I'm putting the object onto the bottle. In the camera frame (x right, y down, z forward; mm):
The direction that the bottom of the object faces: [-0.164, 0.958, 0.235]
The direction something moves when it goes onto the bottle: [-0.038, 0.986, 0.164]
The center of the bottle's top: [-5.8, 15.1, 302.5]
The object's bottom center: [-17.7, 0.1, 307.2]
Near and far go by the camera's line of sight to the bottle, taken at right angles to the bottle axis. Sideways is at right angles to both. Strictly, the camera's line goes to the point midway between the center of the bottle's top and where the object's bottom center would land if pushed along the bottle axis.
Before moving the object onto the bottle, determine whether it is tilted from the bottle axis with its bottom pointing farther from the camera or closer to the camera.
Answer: Farther
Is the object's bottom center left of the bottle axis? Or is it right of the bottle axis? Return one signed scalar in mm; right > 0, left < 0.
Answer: -12.2
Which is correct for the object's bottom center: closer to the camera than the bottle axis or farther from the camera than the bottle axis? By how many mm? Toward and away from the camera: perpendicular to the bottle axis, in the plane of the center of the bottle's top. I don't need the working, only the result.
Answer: Farther, 7.5 mm
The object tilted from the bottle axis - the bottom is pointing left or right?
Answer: Left
